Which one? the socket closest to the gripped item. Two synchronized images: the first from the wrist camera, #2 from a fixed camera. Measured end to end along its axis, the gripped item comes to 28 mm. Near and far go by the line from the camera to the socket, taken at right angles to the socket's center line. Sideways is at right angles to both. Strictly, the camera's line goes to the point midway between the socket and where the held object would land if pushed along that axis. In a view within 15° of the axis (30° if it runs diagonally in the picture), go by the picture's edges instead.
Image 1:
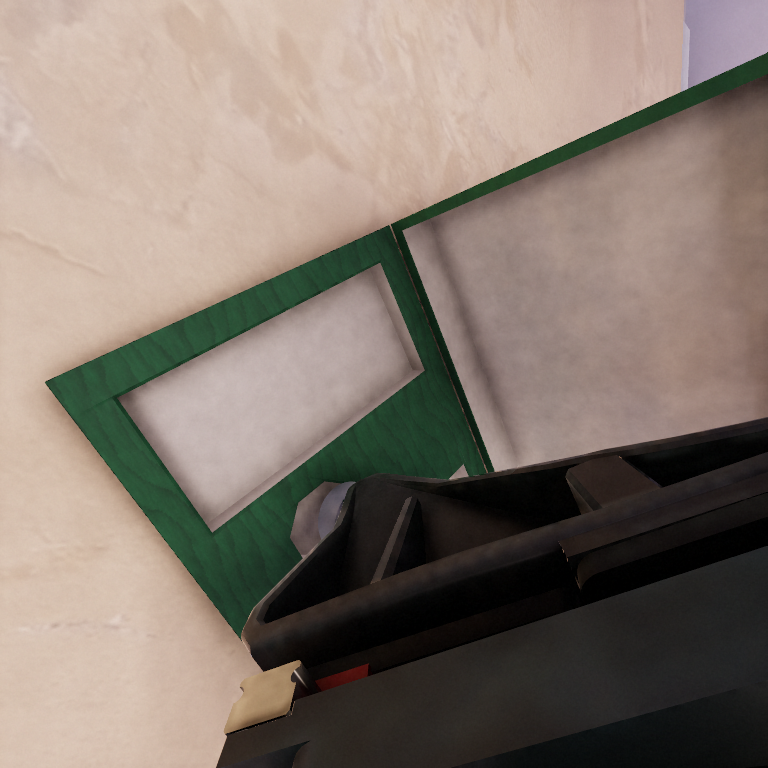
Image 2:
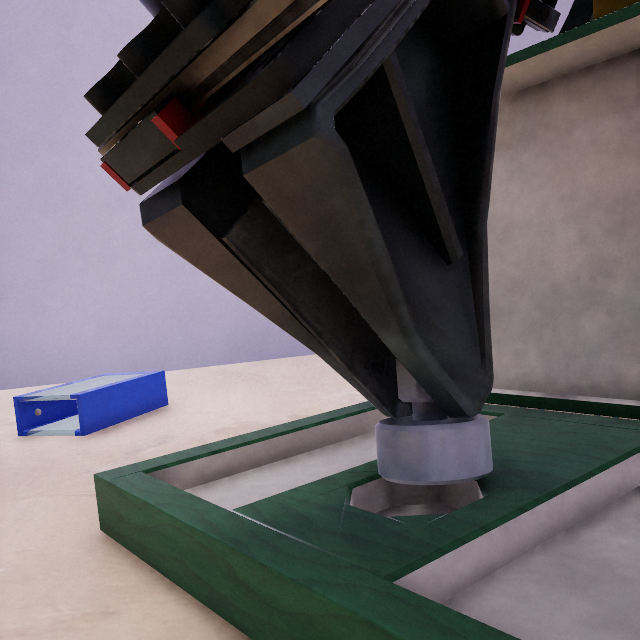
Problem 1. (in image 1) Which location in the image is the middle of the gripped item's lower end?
(347, 517)
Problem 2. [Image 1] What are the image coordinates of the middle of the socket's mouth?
(330, 523)
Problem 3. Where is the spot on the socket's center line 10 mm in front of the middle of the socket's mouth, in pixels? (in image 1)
(344, 531)
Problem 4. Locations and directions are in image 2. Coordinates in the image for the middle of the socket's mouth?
(414, 489)
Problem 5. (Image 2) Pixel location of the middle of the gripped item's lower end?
(435, 473)
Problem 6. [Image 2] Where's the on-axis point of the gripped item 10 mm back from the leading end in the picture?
(431, 430)
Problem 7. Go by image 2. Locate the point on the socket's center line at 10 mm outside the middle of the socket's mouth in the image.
(410, 445)
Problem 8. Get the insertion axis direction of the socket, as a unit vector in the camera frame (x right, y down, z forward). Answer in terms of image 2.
[0.10, 0.99, 0.06]
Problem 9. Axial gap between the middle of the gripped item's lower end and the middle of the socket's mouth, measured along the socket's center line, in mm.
2.2 mm
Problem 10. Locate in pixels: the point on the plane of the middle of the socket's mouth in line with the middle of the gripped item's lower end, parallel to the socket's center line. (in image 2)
(435, 483)
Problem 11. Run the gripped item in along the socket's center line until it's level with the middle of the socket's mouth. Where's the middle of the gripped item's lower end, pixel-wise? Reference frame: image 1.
(343, 515)
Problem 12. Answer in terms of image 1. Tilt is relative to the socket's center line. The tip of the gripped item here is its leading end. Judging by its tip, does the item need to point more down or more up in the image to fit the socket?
up
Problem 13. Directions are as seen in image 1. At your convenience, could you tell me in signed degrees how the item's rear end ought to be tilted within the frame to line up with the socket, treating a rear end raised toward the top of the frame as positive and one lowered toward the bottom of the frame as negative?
-6.7°
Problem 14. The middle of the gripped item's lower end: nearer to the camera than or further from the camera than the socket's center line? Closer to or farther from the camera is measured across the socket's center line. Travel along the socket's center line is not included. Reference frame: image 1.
further
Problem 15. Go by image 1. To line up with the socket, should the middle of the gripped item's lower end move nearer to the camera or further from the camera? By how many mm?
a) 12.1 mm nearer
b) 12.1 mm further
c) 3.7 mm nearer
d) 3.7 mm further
c
